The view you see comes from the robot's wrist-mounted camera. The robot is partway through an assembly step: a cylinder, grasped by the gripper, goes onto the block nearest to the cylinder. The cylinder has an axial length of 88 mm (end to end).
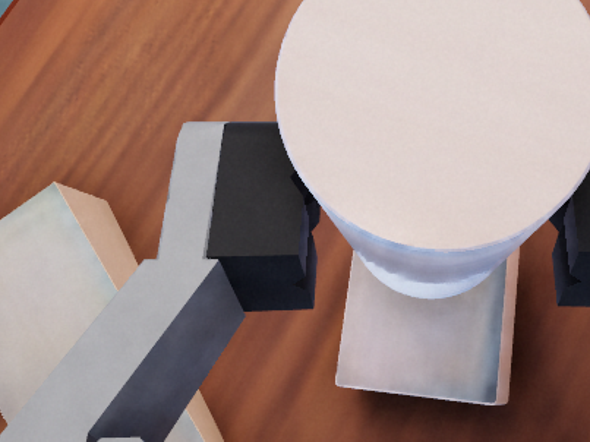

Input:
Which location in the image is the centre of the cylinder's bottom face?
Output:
(431, 213)
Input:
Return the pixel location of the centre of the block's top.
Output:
(433, 219)
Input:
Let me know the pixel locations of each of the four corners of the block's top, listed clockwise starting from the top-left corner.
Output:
(378, 61), (524, 66), (498, 407), (332, 386)
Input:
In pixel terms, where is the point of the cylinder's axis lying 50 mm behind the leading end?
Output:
(435, 161)
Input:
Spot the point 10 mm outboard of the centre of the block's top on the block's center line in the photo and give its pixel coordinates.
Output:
(421, 209)
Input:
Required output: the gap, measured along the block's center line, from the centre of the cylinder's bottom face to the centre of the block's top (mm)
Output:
3.7 mm
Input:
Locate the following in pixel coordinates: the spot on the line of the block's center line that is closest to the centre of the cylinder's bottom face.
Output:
(429, 215)
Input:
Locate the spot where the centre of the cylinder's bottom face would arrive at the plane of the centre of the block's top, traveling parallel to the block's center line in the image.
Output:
(435, 216)
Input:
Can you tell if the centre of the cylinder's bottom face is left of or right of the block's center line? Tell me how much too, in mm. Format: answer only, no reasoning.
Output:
right, 0.5 mm
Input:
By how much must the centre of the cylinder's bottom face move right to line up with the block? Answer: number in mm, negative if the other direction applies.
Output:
-0.5
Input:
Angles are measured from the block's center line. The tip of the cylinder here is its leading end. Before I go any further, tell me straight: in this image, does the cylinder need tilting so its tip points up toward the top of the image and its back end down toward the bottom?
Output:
No
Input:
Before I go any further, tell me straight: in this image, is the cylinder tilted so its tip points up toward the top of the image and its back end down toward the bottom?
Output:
Yes
